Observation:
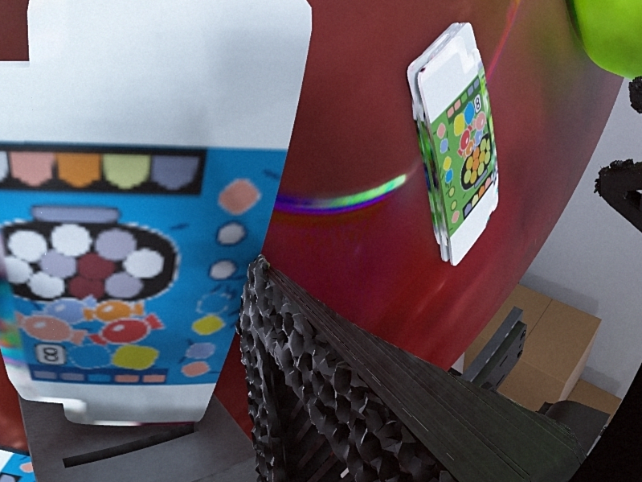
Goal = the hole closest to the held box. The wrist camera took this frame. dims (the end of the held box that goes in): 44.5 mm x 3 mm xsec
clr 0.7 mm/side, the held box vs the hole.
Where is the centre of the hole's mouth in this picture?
(132, 446)
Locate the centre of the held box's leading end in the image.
(134, 421)
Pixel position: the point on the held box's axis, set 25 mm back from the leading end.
(138, 387)
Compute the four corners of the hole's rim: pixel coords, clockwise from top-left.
(62, 458), (193, 422), (199, 430), (65, 468)
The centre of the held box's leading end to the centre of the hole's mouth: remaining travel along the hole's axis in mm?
5.9 mm
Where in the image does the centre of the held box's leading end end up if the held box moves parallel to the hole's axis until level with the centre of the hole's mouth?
(135, 432)
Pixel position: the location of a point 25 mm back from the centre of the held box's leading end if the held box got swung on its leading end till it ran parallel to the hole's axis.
(128, 369)
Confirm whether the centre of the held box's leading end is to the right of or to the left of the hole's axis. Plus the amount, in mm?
1.5 mm right
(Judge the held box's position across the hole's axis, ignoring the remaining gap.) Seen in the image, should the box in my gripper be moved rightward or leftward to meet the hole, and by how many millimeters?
Leftward, 1.5 mm
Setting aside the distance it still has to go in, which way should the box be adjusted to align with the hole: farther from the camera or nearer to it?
Nearer
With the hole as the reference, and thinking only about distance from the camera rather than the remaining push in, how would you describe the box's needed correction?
Closer to the camera
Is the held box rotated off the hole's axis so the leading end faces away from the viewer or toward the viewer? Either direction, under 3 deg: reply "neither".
away
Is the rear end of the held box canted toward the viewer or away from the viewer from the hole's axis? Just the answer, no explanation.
toward
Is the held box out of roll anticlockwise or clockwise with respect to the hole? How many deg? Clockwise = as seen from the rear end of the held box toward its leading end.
18 deg clockwise
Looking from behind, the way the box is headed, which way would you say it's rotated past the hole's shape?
Clockwise.
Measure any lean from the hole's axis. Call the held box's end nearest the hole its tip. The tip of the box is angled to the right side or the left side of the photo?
It is angled to the left side.
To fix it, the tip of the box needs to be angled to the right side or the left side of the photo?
It needs to be angled to the right side.
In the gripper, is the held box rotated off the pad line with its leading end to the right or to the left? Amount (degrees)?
0 deg
